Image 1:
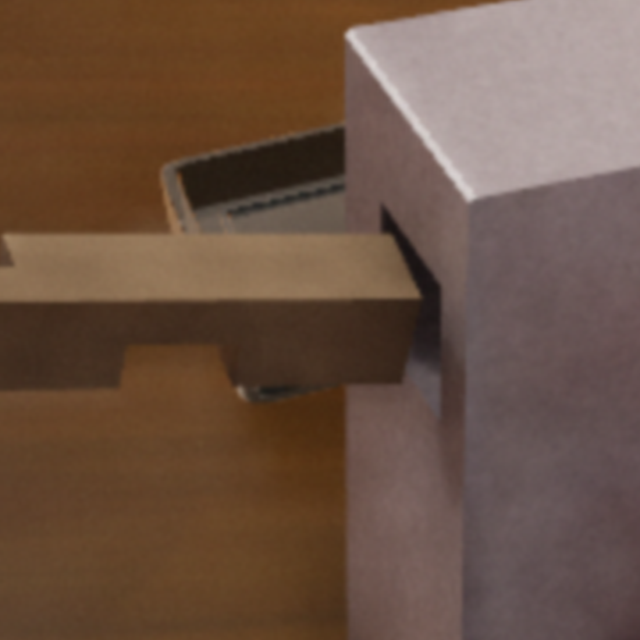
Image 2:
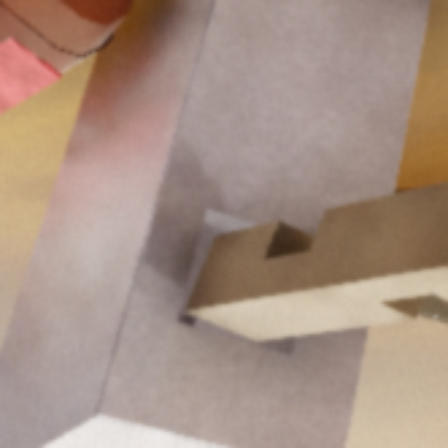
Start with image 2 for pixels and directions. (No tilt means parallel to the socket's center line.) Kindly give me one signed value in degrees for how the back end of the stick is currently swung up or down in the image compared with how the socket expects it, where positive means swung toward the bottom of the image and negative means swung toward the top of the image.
+10°

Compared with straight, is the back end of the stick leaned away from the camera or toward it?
Toward the camera

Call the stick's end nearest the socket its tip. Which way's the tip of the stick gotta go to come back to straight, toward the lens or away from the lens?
Toward

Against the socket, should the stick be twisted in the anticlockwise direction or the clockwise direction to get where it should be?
anticlockwise

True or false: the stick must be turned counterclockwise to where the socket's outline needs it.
True

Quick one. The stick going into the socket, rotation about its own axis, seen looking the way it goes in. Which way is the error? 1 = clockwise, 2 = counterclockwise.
1

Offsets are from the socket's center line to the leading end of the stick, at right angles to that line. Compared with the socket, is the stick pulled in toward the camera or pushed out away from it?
Pulled in
